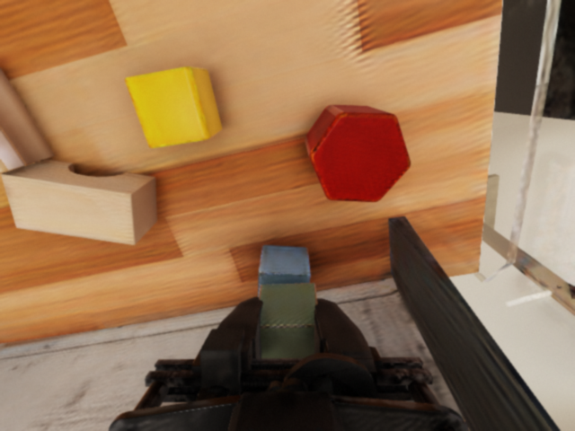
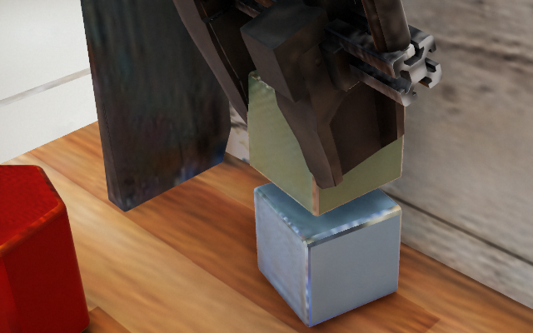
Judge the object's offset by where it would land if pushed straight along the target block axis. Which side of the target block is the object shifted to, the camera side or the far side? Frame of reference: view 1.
The far side, 2.1 mm.
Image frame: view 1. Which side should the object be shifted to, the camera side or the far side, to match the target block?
The camera side, 2.1 mm.
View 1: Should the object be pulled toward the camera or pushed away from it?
pulled
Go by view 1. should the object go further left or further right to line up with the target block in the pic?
further left
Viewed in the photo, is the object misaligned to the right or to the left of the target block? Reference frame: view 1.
Right
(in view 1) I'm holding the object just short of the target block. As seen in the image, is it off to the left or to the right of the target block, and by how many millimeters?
To the right, 3.5 mm
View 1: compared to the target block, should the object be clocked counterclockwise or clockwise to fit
clockwise
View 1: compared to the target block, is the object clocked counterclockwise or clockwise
counterclockwise
